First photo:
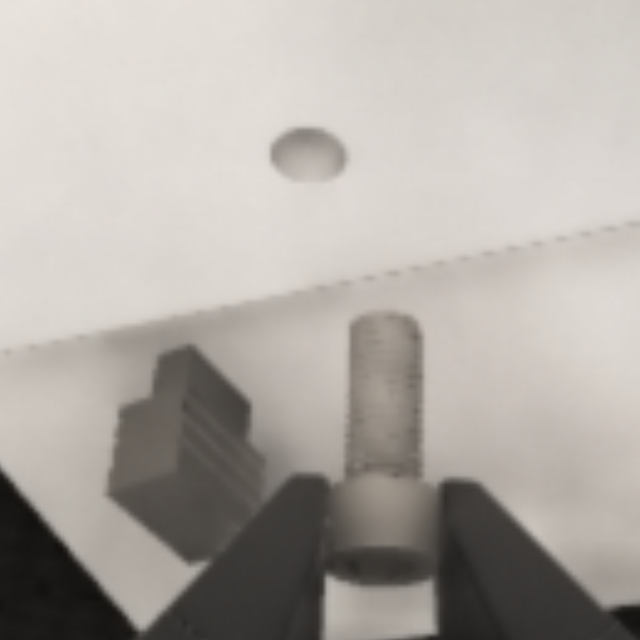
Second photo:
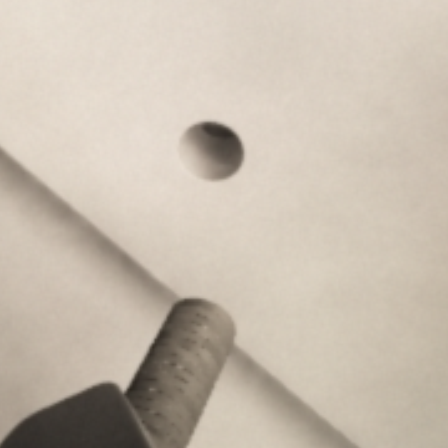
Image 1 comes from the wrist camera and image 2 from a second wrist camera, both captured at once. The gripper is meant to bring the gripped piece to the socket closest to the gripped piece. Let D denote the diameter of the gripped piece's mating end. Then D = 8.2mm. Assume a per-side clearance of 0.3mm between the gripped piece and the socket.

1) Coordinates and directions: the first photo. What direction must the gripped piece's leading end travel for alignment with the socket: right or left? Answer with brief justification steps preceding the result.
Leading end at [386, 328], socket at [308, 157]
Gap along the axis ≈ 25.2 mm
Pushed straight in, it lands at [390, 173]
Its miss has a component of 81.9 px right
Scale that way ≈ 8.27 px/mm
Offset = 81.9 / 8.27 = 9.9 mm
Answer: left

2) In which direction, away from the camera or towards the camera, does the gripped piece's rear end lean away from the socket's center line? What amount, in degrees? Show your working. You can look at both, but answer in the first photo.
If it were straight, the gripped piece would be seen about 48° from end-on
It's seen about 62° from end-on
Its rear end leans 62 - 48 = 14° away from the camera, so its leading end points towards the camera
Answer: 14° away

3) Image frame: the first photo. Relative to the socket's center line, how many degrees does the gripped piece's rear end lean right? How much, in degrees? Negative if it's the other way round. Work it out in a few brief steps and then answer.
Leading end at [386, 328]
20 mm back along its center line: [383, 494]
If it were straight, that would be at [382, 473]
The difference has a component of 2.7 px right
At about 9.55 px/mm, that's 2.7 / 9.55 = 0.3 mm
Its rear end leans asin(0.3 / 20) = 1° that way, so its leading end points left
Answer: 1

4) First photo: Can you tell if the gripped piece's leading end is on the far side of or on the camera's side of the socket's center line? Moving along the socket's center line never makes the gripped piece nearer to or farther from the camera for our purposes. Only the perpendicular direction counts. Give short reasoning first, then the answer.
The first photo: leading end at [386, 328], socket at [308, 157]
The second photo: leading end at [203, 324], socket at [210, 152]
Let g be the gap along the axis, d the offset away from the first photo's camera, and s the offset to the right in the first photo
s ≈ 9.9 mm
In the first photo it looks 18.1 mm out along the axis: 0.67 g + 0.74 d - 0.03 s = 18.1
In the second photo it looks 5.3 mm across the axis (right is positive): -0.73 d + 0.68 s = 5.3
Solving: g = 25.3 mm, d = 2.0 mm
Answer: far side

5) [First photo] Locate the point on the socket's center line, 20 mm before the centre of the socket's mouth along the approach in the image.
[299, 278]

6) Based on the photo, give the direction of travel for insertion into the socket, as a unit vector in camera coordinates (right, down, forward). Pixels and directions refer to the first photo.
[0.00, -0.77, 0.63]

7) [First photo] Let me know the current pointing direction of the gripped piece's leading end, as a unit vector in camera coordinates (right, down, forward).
[0.00, -0.90, 0.44]

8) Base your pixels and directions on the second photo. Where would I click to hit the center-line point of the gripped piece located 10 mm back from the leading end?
[171, 387]

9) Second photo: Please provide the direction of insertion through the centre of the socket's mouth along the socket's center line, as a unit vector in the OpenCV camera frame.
[0.23, -0.44, 0.87]

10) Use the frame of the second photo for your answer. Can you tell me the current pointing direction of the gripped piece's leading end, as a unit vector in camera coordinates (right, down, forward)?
[0.41, -0.52, 0.75]

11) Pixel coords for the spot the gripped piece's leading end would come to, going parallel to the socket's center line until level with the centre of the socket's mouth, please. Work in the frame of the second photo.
[229, 214]
